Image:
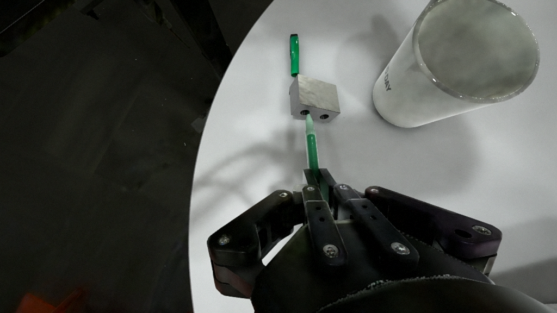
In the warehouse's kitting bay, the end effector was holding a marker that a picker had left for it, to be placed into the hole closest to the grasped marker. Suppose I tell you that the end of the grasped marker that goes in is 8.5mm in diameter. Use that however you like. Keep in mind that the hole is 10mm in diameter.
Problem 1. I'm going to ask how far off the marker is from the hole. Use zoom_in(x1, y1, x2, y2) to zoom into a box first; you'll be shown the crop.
zoom_in(250, 70, 350, 170)
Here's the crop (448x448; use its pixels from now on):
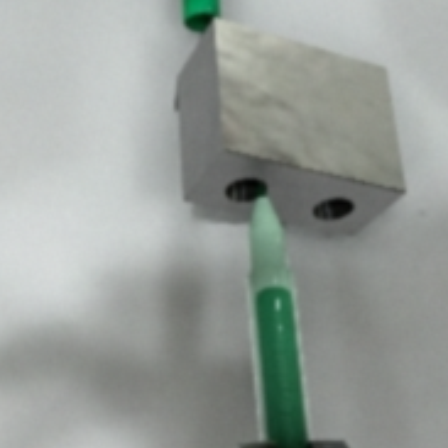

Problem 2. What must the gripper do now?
Shift the marker 3.4 mm left and 2.9 mm away from the camera. Then guide it straight in.

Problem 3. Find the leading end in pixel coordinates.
(260, 182)

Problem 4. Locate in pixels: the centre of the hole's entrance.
(246, 190)

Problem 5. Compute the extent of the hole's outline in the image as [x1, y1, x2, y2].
[224, 178, 267, 202]

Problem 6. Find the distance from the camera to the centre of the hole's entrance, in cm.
20.8 cm

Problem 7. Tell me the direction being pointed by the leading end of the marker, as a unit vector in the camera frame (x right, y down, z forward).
[-0.03, -0.93, 0.36]

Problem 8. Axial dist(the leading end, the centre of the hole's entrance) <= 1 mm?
yes

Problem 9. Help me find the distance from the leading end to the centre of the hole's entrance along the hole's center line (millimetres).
0.1

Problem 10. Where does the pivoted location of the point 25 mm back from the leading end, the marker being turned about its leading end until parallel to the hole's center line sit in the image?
(268, 277)

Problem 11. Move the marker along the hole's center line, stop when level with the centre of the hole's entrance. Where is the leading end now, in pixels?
(260, 181)
